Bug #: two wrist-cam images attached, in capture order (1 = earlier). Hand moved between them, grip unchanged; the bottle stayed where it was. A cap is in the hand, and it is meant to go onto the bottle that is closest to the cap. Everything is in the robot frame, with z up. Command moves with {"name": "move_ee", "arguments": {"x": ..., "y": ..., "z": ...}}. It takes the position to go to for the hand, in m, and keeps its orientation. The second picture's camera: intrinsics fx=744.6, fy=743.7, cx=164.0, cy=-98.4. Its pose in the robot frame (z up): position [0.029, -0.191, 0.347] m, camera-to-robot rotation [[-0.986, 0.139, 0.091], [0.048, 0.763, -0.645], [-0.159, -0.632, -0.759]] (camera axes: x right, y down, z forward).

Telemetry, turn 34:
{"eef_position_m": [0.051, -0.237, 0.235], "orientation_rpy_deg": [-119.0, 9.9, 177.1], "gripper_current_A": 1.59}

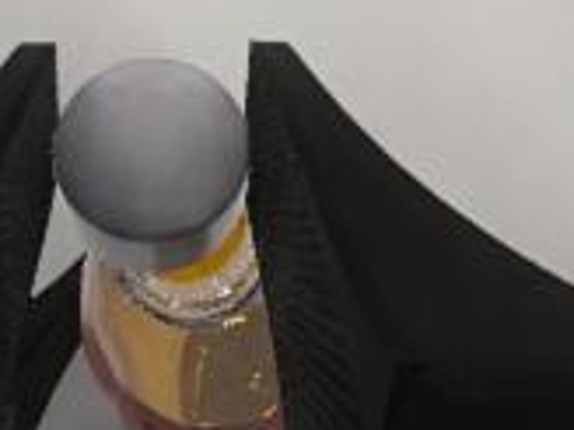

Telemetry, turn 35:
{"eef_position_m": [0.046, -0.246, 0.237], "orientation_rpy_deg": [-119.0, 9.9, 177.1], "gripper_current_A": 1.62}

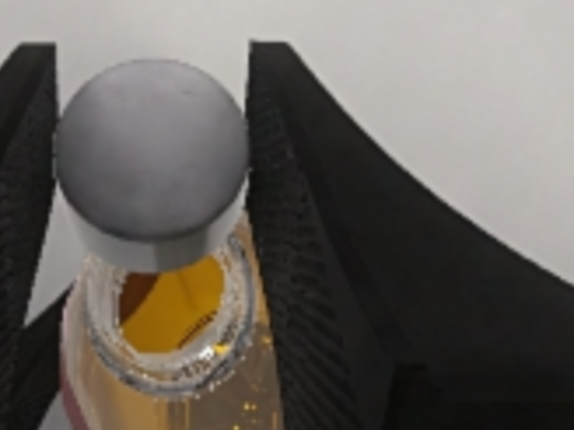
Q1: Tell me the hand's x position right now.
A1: 0.046 m
